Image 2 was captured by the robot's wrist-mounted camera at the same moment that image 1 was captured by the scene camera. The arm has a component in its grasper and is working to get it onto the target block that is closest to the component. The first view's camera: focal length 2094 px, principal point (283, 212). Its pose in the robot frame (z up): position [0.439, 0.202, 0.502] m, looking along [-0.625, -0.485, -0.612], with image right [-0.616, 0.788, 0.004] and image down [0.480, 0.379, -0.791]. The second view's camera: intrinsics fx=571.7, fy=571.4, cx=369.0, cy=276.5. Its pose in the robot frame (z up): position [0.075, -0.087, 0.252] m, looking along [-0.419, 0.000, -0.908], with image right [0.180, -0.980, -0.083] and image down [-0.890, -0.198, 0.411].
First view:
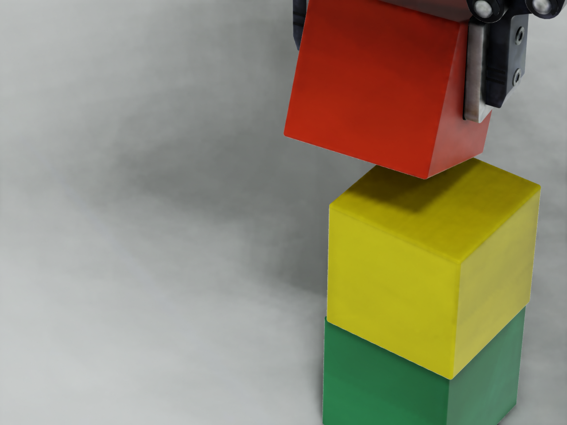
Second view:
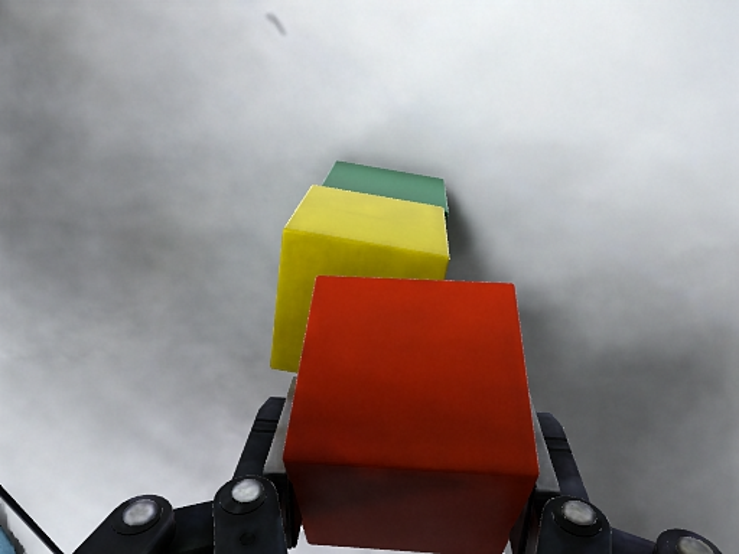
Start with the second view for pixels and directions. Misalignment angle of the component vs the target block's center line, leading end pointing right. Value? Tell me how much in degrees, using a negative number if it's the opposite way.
-3
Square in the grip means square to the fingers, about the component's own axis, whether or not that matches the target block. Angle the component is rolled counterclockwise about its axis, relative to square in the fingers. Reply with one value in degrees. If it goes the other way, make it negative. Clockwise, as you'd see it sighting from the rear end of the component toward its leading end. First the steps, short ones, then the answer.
Across its leading end, its midline runs from (323, 333) to (500, 341)
Square in the fingers, that would run from (323, 332) to (500, 341)
So it's rolled about 1° counterclockwise
Answer: +1
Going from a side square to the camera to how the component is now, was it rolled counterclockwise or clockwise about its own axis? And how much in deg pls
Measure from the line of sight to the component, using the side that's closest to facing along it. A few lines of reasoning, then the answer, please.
Across its leading end, its midline runs from (323, 333) to (500, 341)
Square to the camera, that would run from (323, 333) to (500, 340)
So it's rolled about 1° clockwise
Answer: clockwise, 1 degree
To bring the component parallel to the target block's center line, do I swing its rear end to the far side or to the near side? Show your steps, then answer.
Leading end at (411, 337)
30 mm back along its center line: (408, 436)
If it were straight, that would be at (408, 402)
The difference has a component of 39.6 px to the far side
At about 3.4 px/mm, that's 39.6 / 3.4 = 11.6 mm
Its rear end leans asin(11.6 / 30) = 23° that way, so its leading end points to the near side
Answer: near side
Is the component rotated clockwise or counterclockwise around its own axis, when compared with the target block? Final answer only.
counterclockwise
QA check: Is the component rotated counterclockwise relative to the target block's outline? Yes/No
Yes
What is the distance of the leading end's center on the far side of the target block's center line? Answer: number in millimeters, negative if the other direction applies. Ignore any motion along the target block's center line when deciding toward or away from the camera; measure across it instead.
-4.2
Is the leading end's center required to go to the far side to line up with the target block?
yes
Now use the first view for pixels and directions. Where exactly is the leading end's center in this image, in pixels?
(384, 145)
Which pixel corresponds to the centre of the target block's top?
(435, 194)
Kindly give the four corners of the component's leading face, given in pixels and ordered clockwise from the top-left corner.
(281, 136), (346, 113), (483, 154), (425, 180)
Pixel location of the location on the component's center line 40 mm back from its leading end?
(409, 23)
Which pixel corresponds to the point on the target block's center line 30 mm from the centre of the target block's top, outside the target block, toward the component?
(440, 116)
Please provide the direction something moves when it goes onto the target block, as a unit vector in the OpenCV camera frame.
[0.00, 0.79, 0.61]
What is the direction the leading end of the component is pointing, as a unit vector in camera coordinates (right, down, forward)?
[-0.18, 0.94, 0.29]
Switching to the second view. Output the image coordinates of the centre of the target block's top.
(354, 317)
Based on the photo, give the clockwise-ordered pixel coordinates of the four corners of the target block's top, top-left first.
(281, 227), (451, 257), (419, 396), (268, 370)
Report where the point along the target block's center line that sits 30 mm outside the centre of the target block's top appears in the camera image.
(341, 372)
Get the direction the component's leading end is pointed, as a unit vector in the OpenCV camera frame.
[0.07, -0.73, 0.68]
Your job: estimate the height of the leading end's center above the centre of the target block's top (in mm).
14.6 mm
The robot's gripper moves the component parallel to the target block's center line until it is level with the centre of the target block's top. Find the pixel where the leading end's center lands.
(411, 312)
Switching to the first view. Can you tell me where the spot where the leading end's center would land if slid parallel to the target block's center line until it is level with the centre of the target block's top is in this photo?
(382, 182)
